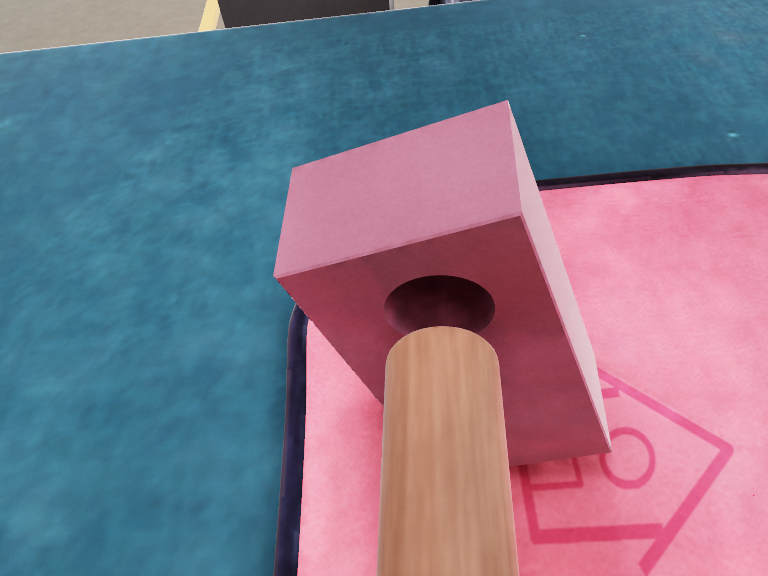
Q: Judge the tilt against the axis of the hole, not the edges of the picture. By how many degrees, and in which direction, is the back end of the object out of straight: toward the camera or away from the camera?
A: 5°, toward the camera

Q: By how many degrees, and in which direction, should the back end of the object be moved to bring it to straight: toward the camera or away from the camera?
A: 5°, away from the camera
